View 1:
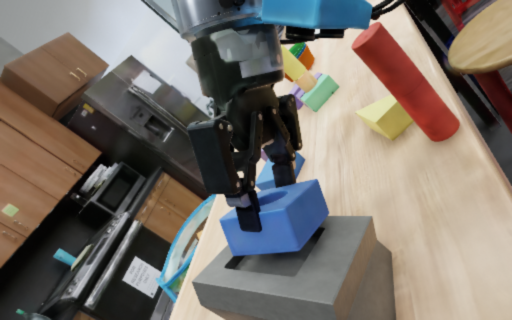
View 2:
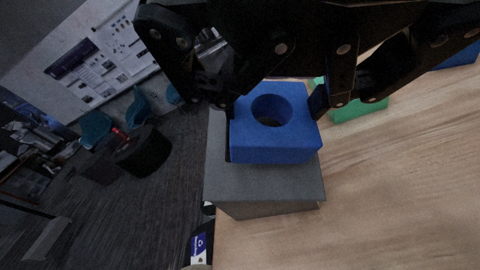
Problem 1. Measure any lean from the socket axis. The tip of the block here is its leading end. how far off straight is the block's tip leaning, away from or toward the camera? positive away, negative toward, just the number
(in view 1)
-9°
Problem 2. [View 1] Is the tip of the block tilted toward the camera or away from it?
toward
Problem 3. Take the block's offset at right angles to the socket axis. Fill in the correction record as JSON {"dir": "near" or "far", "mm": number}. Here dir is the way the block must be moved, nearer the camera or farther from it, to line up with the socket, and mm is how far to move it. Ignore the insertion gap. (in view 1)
{"dir": "near", "mm": 2}
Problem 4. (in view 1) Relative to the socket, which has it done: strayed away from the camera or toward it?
away
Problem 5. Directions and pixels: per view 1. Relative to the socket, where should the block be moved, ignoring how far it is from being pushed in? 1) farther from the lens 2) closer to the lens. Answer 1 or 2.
2
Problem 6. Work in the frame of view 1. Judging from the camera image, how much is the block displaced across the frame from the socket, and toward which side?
10 mm toward the right
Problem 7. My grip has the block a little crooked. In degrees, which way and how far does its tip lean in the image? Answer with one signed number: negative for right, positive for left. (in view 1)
-4°
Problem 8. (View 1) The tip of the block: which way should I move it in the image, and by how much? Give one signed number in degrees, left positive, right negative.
4°
